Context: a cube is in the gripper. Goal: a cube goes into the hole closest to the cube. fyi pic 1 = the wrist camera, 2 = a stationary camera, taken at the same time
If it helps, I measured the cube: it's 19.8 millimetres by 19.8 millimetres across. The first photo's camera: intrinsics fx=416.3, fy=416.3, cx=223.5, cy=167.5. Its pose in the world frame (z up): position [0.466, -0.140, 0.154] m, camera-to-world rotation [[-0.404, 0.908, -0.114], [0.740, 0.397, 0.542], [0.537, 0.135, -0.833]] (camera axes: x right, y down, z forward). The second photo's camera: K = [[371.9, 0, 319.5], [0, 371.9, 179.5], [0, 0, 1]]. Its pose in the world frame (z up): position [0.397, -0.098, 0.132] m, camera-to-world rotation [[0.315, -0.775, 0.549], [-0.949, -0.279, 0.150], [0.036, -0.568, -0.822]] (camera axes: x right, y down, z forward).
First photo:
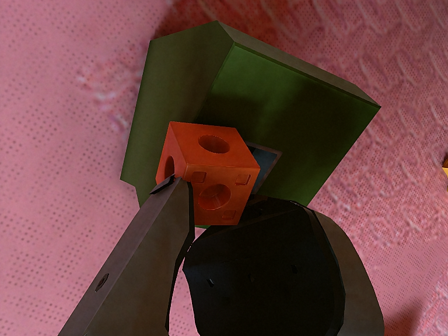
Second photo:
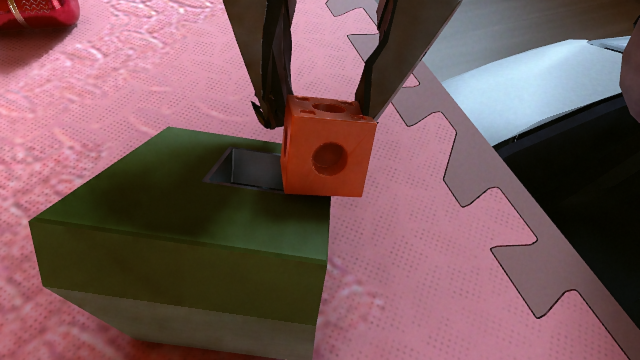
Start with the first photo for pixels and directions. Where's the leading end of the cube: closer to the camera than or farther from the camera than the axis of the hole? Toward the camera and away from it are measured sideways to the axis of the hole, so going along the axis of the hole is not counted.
Closer
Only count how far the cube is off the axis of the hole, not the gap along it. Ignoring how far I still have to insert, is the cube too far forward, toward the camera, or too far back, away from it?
It's too far forward.
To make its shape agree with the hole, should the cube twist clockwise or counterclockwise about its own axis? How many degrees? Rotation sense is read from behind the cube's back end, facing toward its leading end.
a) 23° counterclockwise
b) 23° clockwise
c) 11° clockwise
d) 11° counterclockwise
c
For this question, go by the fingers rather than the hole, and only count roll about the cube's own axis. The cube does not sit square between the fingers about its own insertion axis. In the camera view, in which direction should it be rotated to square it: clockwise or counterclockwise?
Clockwise
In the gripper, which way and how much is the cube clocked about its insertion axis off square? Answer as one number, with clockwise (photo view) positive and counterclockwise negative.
-11°
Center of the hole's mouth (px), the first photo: [229, 175]
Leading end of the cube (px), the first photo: [195, 153]
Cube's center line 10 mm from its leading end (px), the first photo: [204, 174]
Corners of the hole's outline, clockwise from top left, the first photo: [214, 135], [278, 154], [241, 209], [179, 196]
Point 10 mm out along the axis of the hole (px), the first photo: [239, 195]
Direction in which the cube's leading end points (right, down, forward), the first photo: [-0.30, -0.59, 0.75]
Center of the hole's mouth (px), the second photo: [263, 168]
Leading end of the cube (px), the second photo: [318, 178]
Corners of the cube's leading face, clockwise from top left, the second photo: [280, 161], [346, 166], [362, 198], [284, 194]
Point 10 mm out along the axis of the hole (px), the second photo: [266, 135]
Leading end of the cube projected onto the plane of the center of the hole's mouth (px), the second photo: [317, 186]
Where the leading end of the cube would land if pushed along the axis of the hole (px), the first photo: [193, 149]
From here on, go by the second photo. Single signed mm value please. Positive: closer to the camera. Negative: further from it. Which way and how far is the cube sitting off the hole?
7.1
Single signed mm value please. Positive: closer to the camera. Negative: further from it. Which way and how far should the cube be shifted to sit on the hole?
-7.1
